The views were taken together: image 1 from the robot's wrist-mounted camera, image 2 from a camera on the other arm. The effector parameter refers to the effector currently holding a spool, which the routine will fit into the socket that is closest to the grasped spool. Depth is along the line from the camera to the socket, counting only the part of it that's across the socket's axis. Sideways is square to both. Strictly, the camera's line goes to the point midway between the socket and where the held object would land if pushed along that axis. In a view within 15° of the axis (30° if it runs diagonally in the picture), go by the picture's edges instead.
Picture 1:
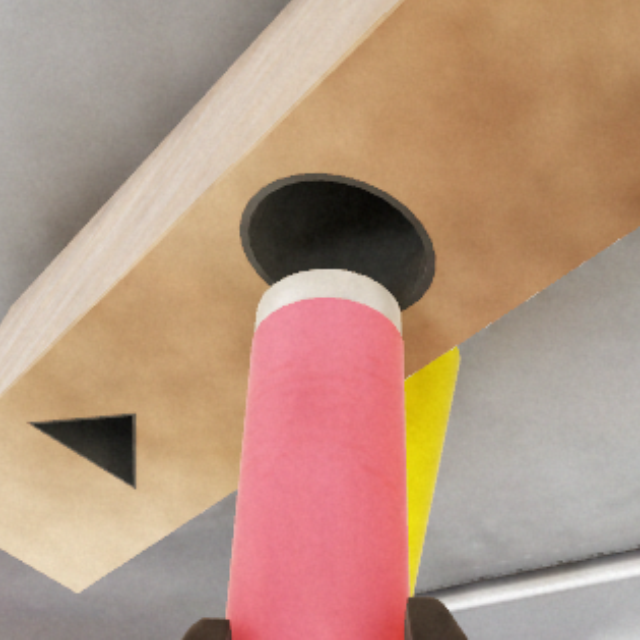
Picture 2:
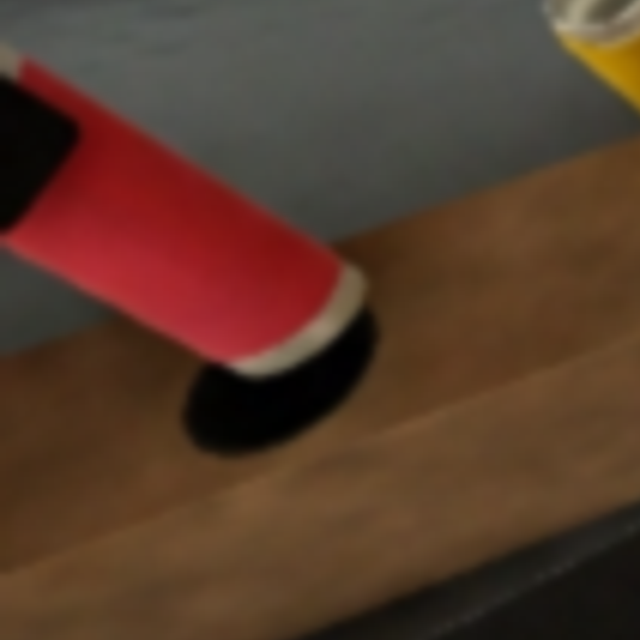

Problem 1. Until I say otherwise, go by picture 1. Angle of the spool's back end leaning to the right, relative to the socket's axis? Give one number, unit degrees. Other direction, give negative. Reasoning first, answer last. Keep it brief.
Leading end at (328, 315)
30 mm back along its center line: (321, 548)
If it were straight, that would be at (258, 538)
The difference has a component of 62.8 px to the right
At about 10.14 px/mm, that's 62.8 / 10.14 = 6.2 mm
Its back end leans asin(6.2 / 30) = 12° that way, so its leading end points to the left
So: 12

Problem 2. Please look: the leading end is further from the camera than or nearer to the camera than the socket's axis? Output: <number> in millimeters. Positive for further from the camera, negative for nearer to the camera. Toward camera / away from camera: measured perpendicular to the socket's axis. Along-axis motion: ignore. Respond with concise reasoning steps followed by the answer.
Picture 1: leading end at (328, 315), socket at (336, 250)
Picture 2: leading end at (303, 321), socket at (282, 373)
Let g be the gap along the axis, d the offset away from picture 1's camera, and s the offset to the right in picture 1
s ≈ 1.5 mm
In picture 1 it looks 7.5 mm out along the axis: 0.73 g + 0.68 d - 0.01 s = 7.5
In picture 2 it looks -6.4 mm across the axis (down is positive): -0.95 d - 0.32 s = -6.4
Solving: g = 4.5 mm, d = 6.2 mm
So: 6.2

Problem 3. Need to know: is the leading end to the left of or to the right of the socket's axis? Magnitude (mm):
1.5 mm right
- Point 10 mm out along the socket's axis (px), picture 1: (315, 312)
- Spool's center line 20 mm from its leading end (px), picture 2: (180, 249)
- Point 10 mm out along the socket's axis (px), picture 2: (229, 346)
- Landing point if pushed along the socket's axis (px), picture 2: (325, 334)
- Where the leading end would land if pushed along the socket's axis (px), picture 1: (337, 287)

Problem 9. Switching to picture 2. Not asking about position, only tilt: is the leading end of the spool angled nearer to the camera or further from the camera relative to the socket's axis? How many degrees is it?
12° nearer

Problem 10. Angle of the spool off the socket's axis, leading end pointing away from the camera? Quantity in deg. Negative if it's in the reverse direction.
-12

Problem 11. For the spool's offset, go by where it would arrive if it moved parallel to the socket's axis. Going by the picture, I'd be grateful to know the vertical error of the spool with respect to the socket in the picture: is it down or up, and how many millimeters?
Up, 6.4 mm

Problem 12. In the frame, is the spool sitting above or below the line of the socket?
Above
